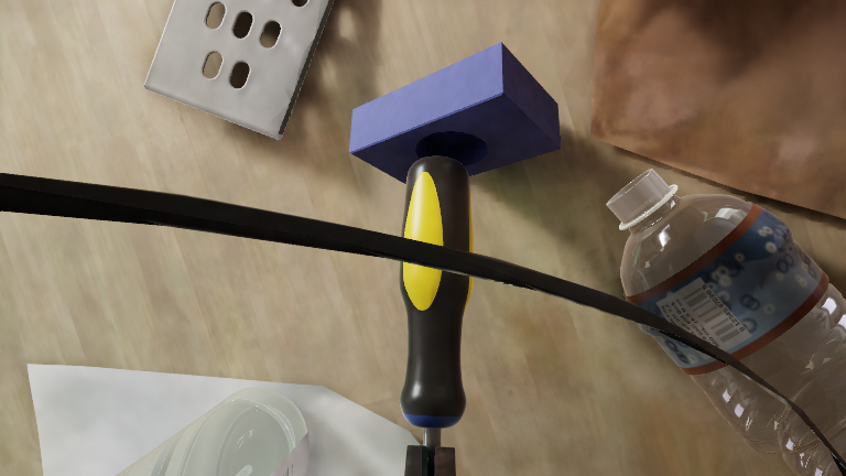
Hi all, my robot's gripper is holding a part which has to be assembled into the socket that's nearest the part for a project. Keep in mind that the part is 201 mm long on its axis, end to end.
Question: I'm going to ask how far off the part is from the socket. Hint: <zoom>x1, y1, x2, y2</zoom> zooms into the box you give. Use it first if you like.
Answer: <zoom>330, 30, 660, 360</zoom>
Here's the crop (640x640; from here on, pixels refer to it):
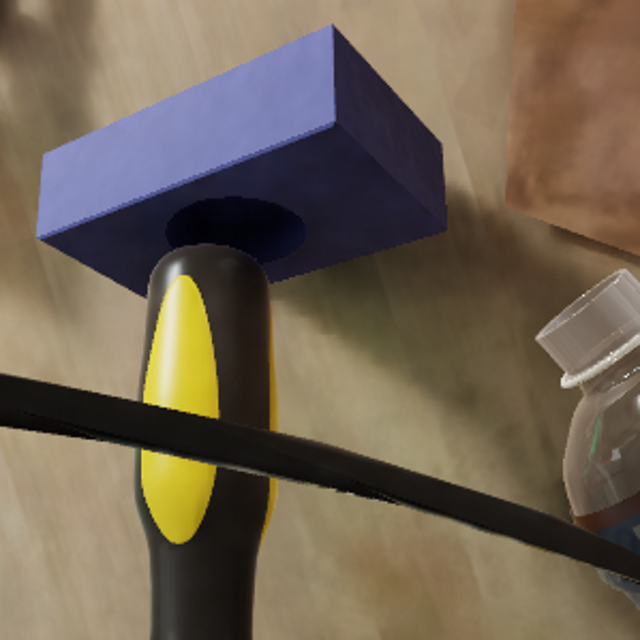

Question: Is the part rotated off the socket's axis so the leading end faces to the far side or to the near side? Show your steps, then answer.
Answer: If it were straight, the part would be seen about 62° from end-on
It's seen about 67° from end-on
Its tail end leans 67 - 62 = 5° to the far side, so its leading end points to the near side
Final answer: near side
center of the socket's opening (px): (235, 233)
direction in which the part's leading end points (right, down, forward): [0.03, -0.97, 0.26]
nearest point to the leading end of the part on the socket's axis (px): (235, 254)
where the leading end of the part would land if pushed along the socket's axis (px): (209, 234)
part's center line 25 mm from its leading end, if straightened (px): (207, 369)
